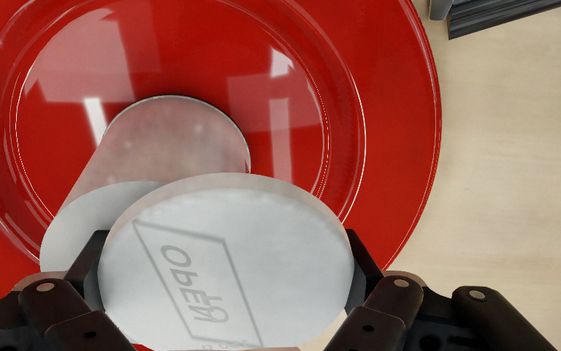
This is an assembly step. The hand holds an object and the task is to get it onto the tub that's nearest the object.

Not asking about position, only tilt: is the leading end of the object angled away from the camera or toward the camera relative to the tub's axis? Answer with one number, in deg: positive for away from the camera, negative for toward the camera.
-7
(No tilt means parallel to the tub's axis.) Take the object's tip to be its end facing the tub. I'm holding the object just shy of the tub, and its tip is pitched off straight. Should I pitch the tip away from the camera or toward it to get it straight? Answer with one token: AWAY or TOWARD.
AWAY
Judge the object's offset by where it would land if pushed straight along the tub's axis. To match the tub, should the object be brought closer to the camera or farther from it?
Farther
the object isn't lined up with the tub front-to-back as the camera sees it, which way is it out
forward, toward the camera
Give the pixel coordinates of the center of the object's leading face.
[230, 271]
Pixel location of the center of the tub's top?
[152, 272]
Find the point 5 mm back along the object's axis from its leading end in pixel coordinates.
[230, 283]
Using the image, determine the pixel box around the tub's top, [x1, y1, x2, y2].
[38, 180, 257, 345]
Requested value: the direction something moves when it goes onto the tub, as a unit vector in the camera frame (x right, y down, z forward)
[-0.10, -0.48, 0.87]
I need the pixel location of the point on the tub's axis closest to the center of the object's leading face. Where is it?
[147, 294]
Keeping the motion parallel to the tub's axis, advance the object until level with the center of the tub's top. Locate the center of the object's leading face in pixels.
[230, 249]
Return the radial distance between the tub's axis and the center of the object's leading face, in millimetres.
28 mm
